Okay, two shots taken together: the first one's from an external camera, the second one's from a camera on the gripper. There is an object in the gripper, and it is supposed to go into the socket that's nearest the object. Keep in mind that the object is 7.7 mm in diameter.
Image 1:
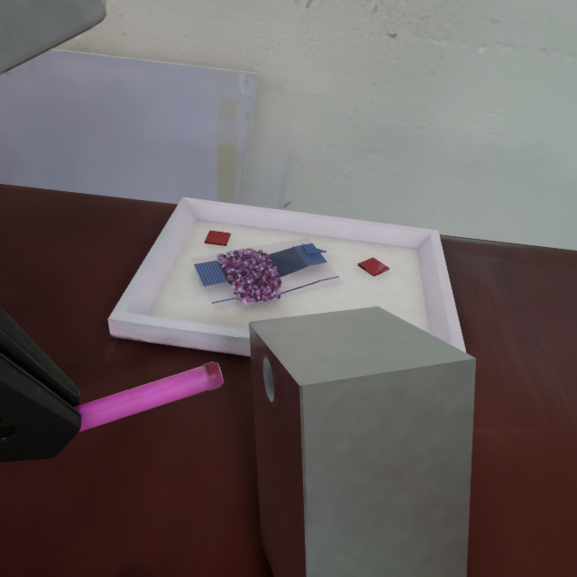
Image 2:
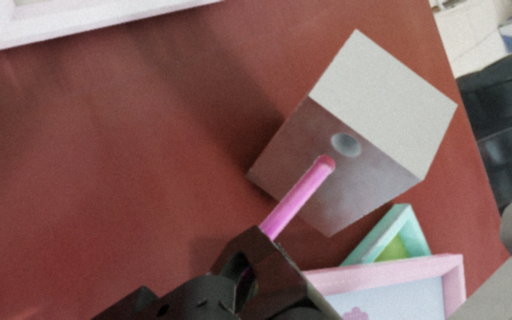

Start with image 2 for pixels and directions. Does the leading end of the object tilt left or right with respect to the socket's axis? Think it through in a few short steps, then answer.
Leading end at (328, 159)
30 mm back along its center line: (281, 215)
If it were straight, that would be at (293, 217)
The difference has a component of 11.8 px left
At about 2.72 px/mm, that's 11.8 / 2.72 = 4.3 mm
Its back end leans asin(4.3 / 30) = 8° that way, so its leading end points right
So: Right
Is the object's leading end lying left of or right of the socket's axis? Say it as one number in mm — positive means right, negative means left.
-2.7
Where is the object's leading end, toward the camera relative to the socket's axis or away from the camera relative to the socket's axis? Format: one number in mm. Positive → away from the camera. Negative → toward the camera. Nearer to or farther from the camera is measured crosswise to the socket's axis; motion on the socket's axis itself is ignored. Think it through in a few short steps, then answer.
Image 2: leading end at (328, 159), socket at (345, 145)
Image 1: leading end at (220, 372), socket at (268, 379)
Let g be the gap along the axis, d the offset away from image 2's camera, and s the offset to the right in image 2
s ≈ -2.7 mm
In image 2 it looks 8.4 mm out along the axis: 0.78 g + 0.62 d + 0.01 s = 8.4
In image 1 it looks -4.0 mm across the axis (down is positive): 0.97 d + 0.23 s = -4.0
Solving: g = 13.6 mm, d = -3.5 mm
So: -3.5
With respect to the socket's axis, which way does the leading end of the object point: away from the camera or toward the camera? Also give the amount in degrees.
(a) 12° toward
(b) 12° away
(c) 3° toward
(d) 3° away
a
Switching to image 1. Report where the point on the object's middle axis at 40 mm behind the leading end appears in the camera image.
(85, 416)
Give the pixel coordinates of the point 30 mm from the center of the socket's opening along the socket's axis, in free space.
(164, 395)
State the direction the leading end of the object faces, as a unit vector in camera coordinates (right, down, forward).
[0.95, -0.29, 0.11]
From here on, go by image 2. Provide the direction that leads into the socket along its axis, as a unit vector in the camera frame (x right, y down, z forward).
[0.50, -0.69, 0.52]
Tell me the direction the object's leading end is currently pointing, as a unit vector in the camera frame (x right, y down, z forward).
[0.65, -0.70, 0.31]
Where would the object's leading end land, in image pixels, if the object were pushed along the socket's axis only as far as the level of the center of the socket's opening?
(342, 137)
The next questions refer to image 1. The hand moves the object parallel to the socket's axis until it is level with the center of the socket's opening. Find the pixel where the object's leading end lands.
(265, 366)
